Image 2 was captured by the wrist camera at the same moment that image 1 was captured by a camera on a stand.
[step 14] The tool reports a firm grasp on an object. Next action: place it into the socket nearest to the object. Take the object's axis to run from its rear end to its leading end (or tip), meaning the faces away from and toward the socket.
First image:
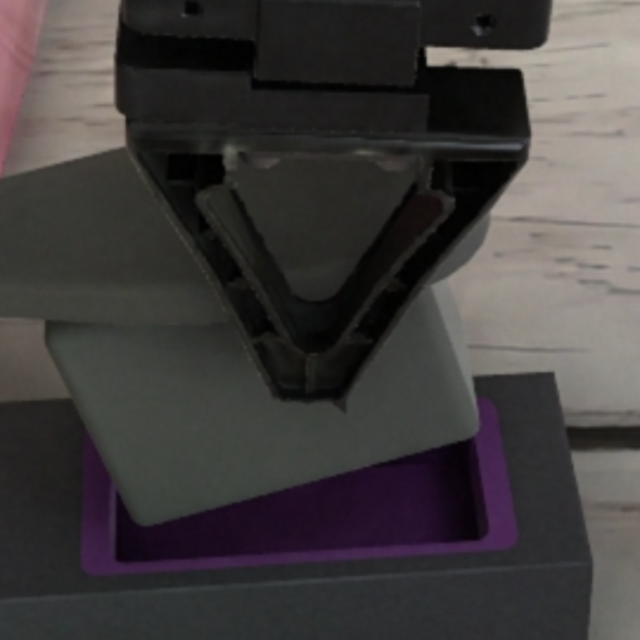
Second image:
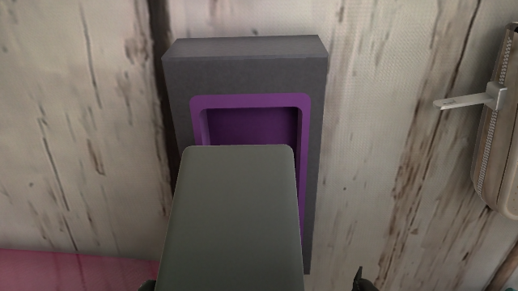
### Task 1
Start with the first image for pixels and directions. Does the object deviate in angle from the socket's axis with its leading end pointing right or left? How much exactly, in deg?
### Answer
Right, 16°

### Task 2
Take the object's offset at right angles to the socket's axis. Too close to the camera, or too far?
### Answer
Too far.

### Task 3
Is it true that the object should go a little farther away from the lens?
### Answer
No

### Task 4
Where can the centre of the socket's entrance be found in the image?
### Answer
(296, 482)

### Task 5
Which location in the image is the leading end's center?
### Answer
(304, 427)

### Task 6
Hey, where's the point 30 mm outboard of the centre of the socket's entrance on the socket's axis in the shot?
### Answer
(294, 368)

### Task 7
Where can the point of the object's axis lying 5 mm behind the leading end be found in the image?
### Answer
(297, 409)

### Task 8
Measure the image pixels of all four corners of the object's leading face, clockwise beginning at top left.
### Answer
(138, 415), (463, 325), (482, 439), (137, 533)

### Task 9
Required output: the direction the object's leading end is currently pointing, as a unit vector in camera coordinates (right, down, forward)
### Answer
[0.24, 0.77, 0.59]

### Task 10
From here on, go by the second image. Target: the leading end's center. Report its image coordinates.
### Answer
(244, 200)

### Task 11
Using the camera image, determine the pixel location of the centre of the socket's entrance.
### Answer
(253, 185)

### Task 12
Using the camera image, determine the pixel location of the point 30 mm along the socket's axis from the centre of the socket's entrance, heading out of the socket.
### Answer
(251, 240)

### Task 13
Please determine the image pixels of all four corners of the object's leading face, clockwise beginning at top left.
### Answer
(183, 143), (291, 141), (285, 239), (213, 240)

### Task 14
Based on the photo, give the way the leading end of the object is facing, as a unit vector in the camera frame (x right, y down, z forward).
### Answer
[0.00, -0.75, 0.66]

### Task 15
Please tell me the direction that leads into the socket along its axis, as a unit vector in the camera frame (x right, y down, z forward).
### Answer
[0.01, -0.53, 0.85]

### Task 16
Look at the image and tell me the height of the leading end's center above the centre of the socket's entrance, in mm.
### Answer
11.6 mm

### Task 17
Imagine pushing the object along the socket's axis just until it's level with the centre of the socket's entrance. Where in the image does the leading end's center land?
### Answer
(245, 182)

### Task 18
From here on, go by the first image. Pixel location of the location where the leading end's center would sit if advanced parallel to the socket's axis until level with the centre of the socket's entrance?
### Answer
(305, 469)

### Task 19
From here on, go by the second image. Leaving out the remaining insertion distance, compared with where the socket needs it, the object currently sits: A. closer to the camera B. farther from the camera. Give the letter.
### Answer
A
